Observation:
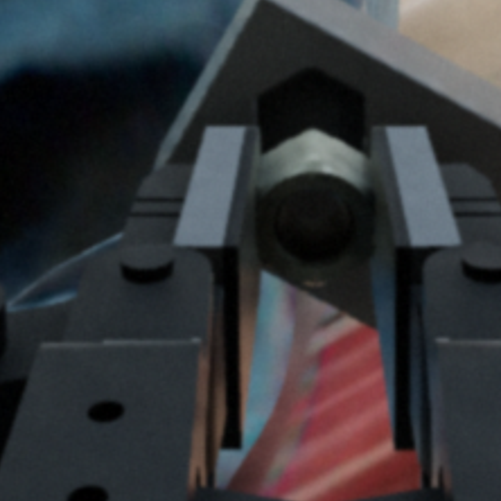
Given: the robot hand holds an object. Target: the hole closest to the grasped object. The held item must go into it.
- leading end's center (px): [313, 186]
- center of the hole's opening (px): [310, 128]
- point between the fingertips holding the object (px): [316, 221]
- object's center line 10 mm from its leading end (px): [314, 223]
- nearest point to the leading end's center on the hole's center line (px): [312, 200]
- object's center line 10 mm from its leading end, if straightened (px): [314, 218]
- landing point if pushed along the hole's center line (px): [311, 116]

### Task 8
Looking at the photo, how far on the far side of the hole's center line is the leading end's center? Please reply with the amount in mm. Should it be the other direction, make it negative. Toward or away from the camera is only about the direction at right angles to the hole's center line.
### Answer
-1.9

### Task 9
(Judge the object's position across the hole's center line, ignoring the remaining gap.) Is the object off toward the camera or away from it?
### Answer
toward

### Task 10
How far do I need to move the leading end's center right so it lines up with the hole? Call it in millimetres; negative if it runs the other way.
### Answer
-0.2

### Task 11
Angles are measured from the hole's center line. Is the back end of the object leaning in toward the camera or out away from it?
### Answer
away
